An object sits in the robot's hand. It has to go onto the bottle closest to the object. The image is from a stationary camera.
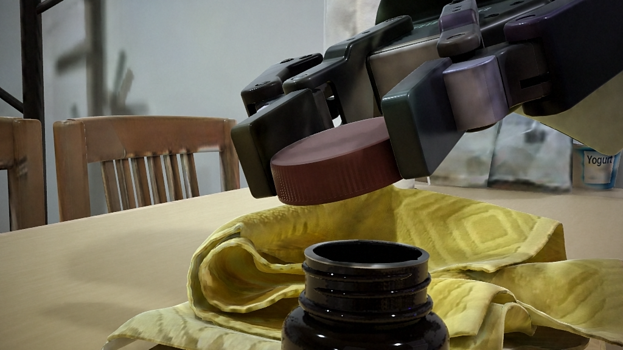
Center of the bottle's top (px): [366, 251]
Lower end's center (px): [352, 176]
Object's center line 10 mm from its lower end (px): [342, 141]
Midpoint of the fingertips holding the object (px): [321, 154]
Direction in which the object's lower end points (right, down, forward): [0.28, 0.93, 0.23]
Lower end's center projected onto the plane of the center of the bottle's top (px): [350, 254]
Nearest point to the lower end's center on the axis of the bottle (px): [368, 174]
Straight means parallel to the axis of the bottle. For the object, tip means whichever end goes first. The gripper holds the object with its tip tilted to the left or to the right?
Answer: The tip is tilted to the right.
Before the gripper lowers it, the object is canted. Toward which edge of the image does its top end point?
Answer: Left
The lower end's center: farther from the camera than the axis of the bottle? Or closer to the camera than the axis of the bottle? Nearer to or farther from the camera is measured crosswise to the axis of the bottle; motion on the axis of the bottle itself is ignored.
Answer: Closer
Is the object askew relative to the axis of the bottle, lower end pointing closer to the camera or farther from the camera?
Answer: Farther
